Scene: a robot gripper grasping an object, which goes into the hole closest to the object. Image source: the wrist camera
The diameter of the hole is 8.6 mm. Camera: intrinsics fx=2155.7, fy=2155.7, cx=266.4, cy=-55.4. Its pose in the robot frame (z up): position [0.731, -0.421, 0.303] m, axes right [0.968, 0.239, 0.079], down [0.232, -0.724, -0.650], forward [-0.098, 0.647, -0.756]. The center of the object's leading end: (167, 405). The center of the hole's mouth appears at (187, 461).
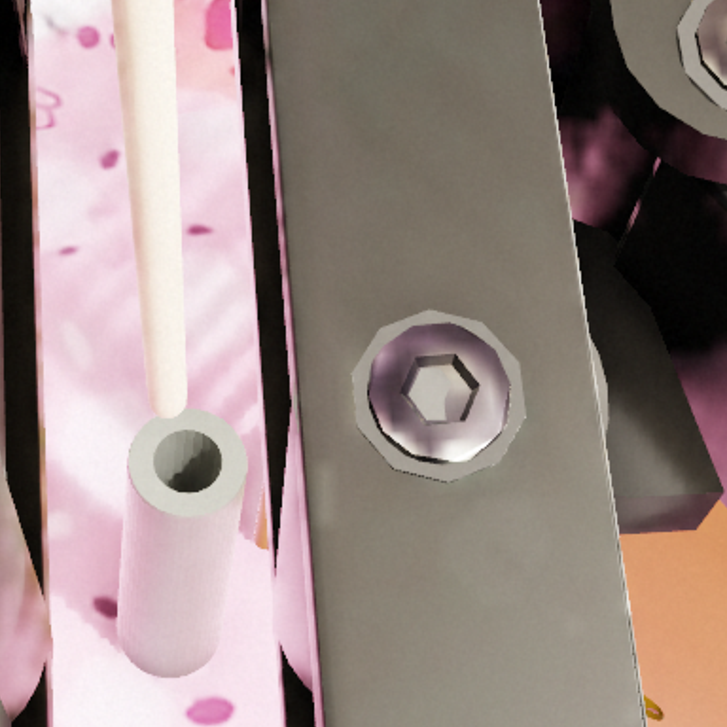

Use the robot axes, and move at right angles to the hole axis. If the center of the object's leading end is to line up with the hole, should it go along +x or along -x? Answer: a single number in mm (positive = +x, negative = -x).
3
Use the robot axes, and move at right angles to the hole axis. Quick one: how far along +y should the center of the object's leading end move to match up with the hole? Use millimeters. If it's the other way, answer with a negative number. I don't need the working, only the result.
3
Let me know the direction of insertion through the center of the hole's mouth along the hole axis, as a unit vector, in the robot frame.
[0.00, 0.00, -1.00]
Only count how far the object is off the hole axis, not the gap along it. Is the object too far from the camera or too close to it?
Too close to the camera, by 3 mm.
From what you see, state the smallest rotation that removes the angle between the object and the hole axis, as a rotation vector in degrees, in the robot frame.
[-1, 4, 0]
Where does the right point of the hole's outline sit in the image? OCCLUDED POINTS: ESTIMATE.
(222, 464)
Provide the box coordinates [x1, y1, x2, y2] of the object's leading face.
[149, 388, 186, 422]
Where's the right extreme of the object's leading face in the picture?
(186, 406)
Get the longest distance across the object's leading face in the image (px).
38
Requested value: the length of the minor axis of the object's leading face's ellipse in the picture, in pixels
34
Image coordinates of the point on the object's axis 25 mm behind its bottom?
(160, 292)
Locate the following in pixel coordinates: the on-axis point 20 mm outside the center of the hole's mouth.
(196, 382)
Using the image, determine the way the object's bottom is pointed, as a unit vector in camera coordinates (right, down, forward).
[0.00, 0.65, 0.76]
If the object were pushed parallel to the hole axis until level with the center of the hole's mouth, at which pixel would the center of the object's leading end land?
(161, 479)
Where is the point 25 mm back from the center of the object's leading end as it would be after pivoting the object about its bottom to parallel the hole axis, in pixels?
(178, 293)
